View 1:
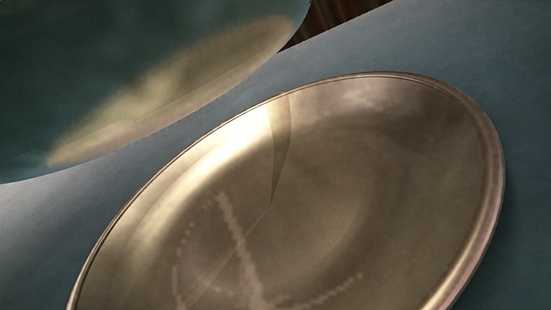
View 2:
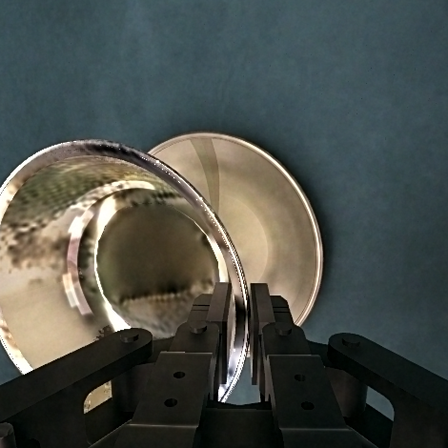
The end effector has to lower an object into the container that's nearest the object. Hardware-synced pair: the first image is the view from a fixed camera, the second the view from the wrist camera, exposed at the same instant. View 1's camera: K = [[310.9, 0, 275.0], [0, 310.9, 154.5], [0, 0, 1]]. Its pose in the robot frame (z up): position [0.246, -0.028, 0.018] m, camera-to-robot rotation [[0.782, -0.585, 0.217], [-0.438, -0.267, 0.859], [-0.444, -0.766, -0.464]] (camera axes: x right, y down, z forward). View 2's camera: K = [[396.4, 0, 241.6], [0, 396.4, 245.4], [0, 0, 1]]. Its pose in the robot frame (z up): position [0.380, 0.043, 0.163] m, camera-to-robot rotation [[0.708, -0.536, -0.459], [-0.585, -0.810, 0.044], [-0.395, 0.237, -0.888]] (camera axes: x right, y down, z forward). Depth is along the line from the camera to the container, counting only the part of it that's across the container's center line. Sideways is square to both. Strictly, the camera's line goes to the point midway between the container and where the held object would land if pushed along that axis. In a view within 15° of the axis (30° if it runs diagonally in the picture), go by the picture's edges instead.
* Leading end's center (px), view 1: (159, 94)
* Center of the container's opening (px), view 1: (251, 177)
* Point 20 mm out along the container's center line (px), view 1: (219, 128)
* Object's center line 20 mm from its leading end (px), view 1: (116, 23)
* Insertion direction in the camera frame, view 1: [0.44, 0.77, 0.46]
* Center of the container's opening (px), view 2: (206, 252)
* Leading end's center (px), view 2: (155, 272)
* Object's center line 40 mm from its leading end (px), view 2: (105, 298)
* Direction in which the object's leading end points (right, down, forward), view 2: [0.32, -0.21, 0.92]
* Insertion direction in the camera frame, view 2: [0.39, -0.24, 0.89]
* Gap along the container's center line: 36.9 mm
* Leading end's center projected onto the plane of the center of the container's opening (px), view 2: (192, 254)
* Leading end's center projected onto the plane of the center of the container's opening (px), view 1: (226, 187)
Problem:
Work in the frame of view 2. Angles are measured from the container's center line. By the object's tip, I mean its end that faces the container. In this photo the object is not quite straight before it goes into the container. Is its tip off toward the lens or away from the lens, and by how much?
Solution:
Away from the lens, 5°
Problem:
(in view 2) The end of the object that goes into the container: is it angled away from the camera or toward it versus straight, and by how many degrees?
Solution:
Away from the camera, 5°
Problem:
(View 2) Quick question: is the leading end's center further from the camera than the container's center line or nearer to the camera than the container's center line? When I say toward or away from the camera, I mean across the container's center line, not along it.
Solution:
Further
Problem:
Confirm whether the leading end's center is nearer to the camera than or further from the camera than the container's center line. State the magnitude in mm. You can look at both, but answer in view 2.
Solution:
Further, 9.1 mm
